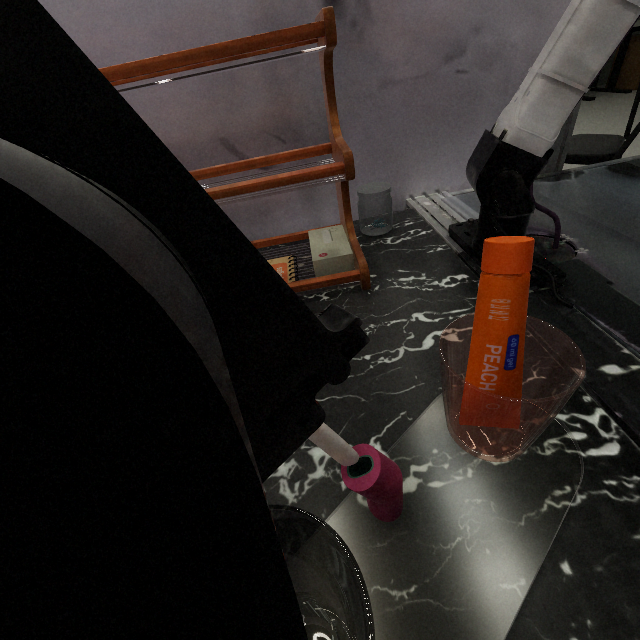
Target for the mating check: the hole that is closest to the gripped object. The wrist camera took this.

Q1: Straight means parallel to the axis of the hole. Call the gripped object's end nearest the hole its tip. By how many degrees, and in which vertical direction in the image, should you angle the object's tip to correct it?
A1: 6° up

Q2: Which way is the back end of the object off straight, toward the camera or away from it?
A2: Away from the camera, by 6°.

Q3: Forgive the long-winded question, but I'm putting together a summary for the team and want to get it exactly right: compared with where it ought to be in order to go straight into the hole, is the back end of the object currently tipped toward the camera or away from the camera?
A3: Away

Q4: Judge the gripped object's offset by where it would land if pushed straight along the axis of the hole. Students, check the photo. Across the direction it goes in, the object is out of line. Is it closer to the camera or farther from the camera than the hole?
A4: Farther

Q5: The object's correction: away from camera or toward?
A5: Toward the camera.
